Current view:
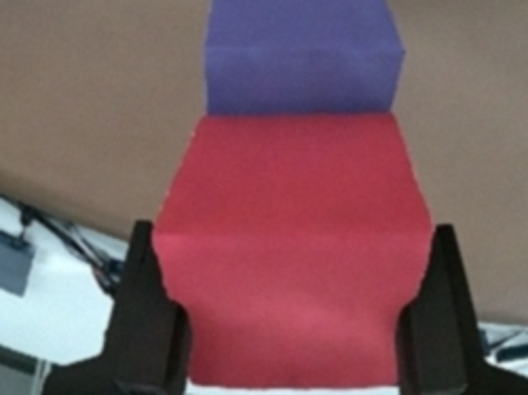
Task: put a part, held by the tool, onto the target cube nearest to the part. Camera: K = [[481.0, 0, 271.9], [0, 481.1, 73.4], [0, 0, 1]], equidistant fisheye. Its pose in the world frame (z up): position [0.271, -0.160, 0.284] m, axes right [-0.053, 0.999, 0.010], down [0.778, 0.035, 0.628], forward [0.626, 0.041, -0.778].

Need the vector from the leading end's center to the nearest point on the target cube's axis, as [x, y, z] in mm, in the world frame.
[-21.5, -1.4, 0.0]
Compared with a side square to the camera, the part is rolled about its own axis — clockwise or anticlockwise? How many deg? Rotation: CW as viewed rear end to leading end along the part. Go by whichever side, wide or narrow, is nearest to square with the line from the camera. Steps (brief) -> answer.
Across its leading end, its midline runs from (209, 189) to (386, 189)
Square to the camera, that would run from (209, 187) to (386, 191)
So it's rolled about 2° anticlockwise
Final answer: Anticlockwise, 2°
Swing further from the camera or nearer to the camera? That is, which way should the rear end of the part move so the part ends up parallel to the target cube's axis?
Further
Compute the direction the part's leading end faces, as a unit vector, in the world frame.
[0.28, 0.08, -0.96]
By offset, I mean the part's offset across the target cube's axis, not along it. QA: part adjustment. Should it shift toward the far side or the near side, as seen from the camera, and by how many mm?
Near side, 21.5 mm
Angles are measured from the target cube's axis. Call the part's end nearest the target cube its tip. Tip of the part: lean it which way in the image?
Left
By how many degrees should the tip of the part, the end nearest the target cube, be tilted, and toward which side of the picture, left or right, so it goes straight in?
3° to the left
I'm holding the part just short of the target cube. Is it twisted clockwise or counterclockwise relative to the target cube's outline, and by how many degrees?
Counterclockwise, 5 degrees.
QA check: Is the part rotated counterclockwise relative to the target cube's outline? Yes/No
Yes
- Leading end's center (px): (297, 190)
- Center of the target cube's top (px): (297, 124)
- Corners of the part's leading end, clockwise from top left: (200, 112), (393, 111), (378, 252), (217, 252)
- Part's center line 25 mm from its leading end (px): (296, 240)
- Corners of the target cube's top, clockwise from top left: (201, 43), (408, 51), (369, 183), (209, 180)
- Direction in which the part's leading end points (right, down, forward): [0.06, -0.38, 0.92]
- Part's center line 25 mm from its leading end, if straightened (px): (301, 254)
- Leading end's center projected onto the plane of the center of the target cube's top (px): (296, 167)
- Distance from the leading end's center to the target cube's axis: 21.5 mm
